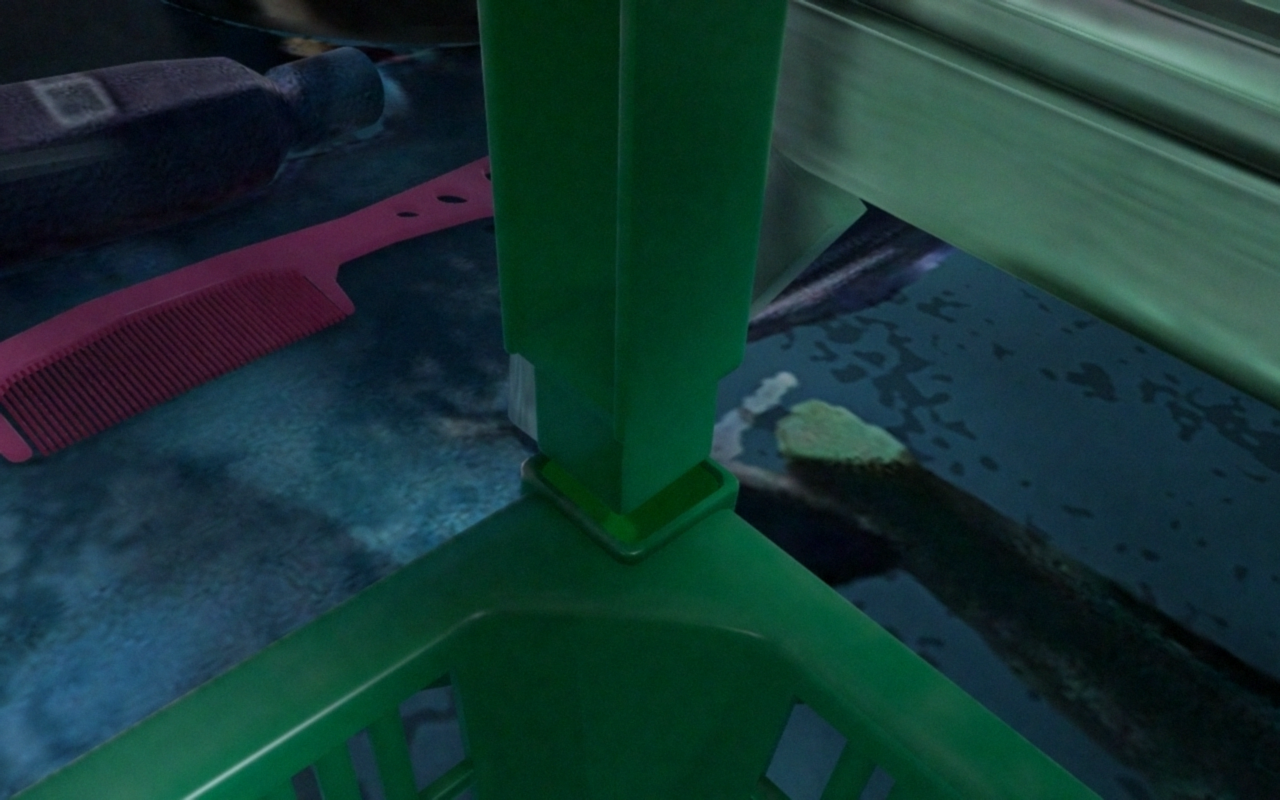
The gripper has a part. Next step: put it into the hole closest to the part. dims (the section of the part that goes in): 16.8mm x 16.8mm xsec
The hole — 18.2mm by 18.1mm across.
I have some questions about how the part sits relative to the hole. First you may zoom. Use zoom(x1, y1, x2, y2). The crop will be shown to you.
zoom(320, 90, 1020, 790)
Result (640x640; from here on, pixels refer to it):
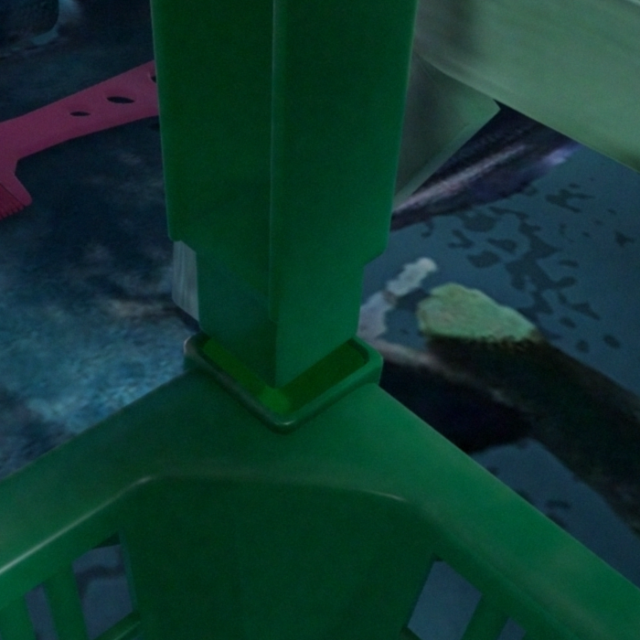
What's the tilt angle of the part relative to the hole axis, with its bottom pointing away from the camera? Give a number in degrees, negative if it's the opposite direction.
5
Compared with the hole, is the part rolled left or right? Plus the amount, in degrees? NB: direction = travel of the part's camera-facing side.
1 deg left
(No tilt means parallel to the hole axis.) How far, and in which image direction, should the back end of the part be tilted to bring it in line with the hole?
4° to the right
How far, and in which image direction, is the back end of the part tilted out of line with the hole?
4° to the left
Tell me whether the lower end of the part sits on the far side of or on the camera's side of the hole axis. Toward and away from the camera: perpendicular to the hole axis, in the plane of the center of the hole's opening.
Far side
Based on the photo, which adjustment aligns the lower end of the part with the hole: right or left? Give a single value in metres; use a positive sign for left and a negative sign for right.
-0.001
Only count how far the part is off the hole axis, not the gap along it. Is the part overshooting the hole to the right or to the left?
left
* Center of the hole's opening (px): (284, 349)
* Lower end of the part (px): (278, 332)
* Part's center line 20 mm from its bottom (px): (280, 226)
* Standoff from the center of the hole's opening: 0.001 m
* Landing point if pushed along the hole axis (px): (277, 339)
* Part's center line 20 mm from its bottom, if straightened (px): (292, 220)
